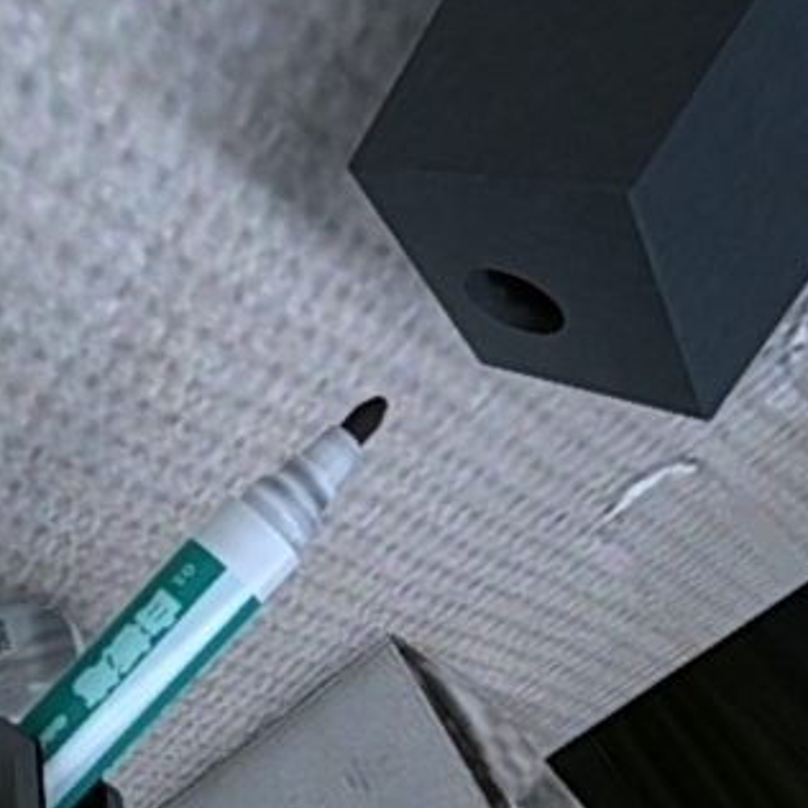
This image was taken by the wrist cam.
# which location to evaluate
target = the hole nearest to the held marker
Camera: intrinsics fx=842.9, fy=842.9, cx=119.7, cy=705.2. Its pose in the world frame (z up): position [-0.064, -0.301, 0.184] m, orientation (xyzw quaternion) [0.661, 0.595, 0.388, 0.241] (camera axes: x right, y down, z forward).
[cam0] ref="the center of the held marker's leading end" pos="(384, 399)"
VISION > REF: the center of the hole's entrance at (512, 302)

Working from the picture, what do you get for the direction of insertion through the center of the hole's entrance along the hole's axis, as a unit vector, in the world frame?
[-0.66, 0.61, -0.43]
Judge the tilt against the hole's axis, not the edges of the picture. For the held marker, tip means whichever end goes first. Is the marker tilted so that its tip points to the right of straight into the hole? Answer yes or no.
yes
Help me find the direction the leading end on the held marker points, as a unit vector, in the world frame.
[-0.53, 0.77, -0.35]
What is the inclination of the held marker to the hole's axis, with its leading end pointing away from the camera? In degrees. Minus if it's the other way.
+6
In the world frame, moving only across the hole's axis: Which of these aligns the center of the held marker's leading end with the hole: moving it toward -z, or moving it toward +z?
+z
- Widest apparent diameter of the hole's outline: 111 px
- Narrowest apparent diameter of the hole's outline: 48 px
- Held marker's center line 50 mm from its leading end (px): (163, 637)
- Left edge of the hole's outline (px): (464, 276)
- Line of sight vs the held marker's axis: 71°
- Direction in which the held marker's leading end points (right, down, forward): [0.68, -0.73, -0.11]
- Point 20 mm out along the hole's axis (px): (436, 423)
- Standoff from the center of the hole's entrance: 21 mm
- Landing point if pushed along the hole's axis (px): (463, 271)
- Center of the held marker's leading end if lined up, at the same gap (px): (432, 429)
